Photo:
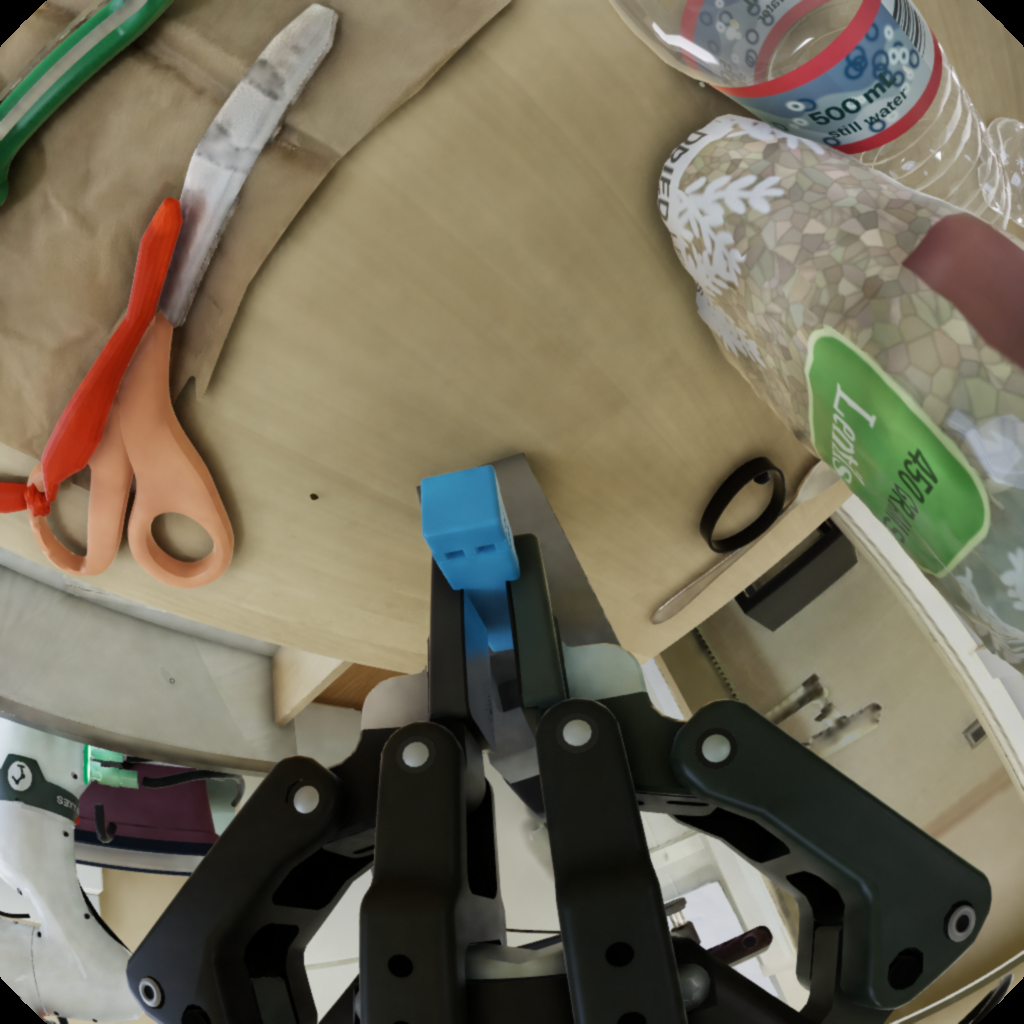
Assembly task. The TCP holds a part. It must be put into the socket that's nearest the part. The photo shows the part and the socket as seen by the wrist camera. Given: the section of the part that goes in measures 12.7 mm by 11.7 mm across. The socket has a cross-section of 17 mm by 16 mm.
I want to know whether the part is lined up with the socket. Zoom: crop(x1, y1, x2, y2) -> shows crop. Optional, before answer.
crop(400, 430, 710, 740)
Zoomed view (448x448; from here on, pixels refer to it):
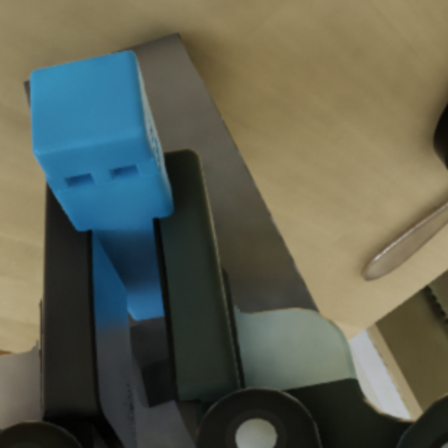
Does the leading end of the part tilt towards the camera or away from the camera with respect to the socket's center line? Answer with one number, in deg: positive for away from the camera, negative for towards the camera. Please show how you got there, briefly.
Leading end at [164, 287]
50 mm back along its center line: [106, 151]
If it were straight, that would be at [106, 98]
The difference has a component of 47.2 px towards the camera
At about 6.17 px/mm, that's 47.2 / 6.17 = 7.6 mm
Its rear end leans asin(7.6 / 50) = 9° that way, so its leading end points away from the camera
Answer: 9
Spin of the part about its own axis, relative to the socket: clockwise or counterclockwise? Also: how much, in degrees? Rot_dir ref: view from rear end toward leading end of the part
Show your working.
Across its leading end, its midline runs from [130, 293] to [199, 281]
Matched to the socket, that would run from [131, 299] to [197, 275]
So it's rolled about 10° clockwise
Answer: 10 degrees clockwise
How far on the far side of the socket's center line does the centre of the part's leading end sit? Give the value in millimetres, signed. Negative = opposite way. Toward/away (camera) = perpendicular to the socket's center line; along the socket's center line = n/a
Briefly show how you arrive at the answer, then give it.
Leading end at [164, 287], socket at [175, 354]
Gap along the axis ≈ 3.3 mm
Pushed straight in, it lands at [167, 295]
Its miss has a component of 58.3 px away from the camera
Scale that way ≈ 4.98 px/mm
Offset = 58.3 / 4.98 = 11.7 mm
Answer: 11.7
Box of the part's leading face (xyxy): [126, 252, 204, 323]
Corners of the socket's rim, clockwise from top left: [117, 331], [206, 301], [237, 377], [142, 410]
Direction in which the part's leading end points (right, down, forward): [0.14, 0.53, 0.84]
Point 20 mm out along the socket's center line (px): [158, 305]
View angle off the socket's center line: 23 degrees
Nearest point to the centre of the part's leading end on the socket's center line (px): [173, 347]
